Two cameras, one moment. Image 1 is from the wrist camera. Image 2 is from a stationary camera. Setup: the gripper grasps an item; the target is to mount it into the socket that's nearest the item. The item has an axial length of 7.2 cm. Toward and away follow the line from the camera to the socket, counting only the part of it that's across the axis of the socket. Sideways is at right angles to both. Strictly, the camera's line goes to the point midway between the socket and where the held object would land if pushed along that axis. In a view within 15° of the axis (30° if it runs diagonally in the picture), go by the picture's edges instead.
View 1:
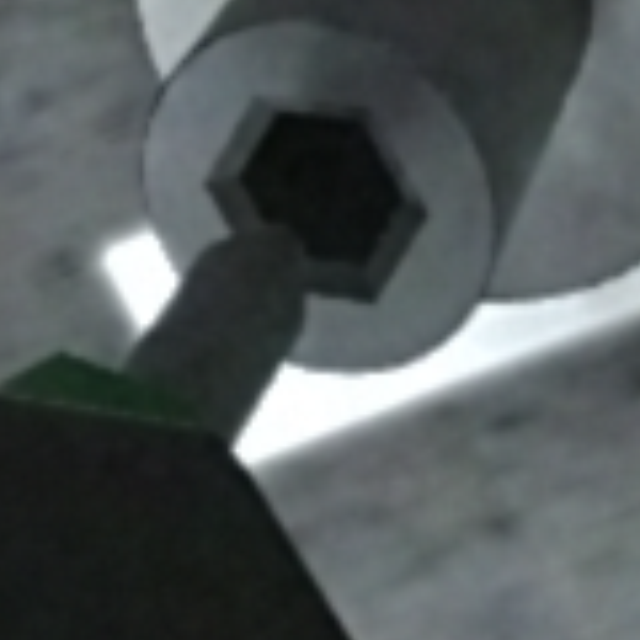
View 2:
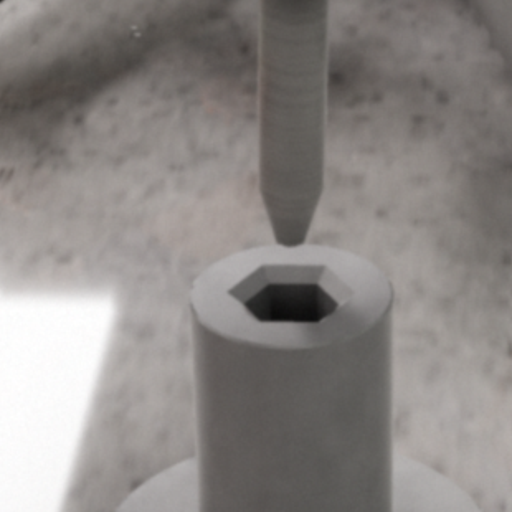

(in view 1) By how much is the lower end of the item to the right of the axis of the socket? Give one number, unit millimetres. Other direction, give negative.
-0.4
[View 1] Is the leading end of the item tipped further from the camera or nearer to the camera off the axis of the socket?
Further
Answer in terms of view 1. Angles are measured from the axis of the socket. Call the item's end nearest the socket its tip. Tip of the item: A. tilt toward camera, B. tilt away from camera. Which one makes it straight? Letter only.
A
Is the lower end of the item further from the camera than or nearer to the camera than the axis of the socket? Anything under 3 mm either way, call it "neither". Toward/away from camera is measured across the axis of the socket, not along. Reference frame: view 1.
neither
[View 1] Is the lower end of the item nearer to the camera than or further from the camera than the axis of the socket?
Further
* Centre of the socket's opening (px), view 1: [315, 198]
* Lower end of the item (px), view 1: [278, 248]
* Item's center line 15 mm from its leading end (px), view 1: [203, 366]
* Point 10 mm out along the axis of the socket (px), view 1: [269, 276]
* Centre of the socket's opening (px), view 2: [290, 293]
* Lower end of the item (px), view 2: [290, 241]
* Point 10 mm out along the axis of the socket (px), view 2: [288, 210]
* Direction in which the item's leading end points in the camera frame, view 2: [0.01, 0.82, 0.58]
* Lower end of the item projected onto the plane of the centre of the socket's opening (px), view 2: [291, 289]
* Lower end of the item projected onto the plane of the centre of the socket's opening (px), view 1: [305, 202]
